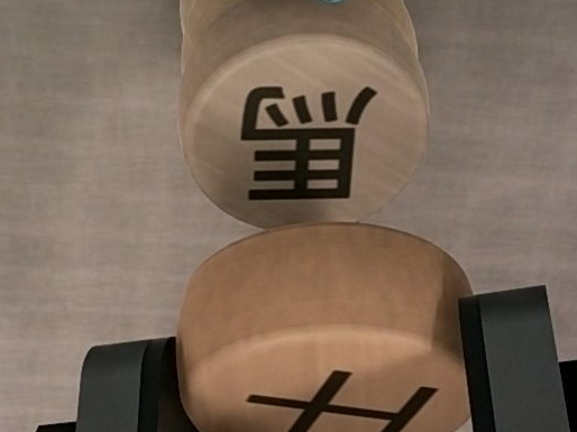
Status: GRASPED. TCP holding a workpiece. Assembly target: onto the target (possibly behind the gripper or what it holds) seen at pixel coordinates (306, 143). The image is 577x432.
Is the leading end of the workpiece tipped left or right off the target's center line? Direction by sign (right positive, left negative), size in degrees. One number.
+5
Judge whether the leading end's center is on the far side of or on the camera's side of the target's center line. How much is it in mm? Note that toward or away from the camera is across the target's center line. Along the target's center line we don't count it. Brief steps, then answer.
Leading end at (326, 295), target at (306, 143)
Gap along the axis ≈ 21.5 mm
Pushed straight on, it lands at (305, 143)
Its miss has a component of 0.8 px towards the camera
Scale that way ≈ 8.13 px/mm
Offset = 0.8 / 8.13 = 0.1 mm
So: camera's side, 0.1 mm
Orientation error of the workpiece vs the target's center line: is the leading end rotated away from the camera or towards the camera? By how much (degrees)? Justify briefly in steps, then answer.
If it were straight, the workpiece would be seen about 44° from end-on
It's seen about 60° from end-on
Its rear end leans 60 - 44 = 16° away from the camera, so its leading end points towards the camera
So: towards, 16°
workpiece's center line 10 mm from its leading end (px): (330, 402)
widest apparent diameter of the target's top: 248 px
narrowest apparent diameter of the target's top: 198 px
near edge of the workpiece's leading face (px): (311, 215)
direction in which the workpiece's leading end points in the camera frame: [0.00, -0.81, 0.59]
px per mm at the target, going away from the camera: 8.1
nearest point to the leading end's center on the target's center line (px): (328, 295)
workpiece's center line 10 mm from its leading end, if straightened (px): (338, 382)
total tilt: 16°
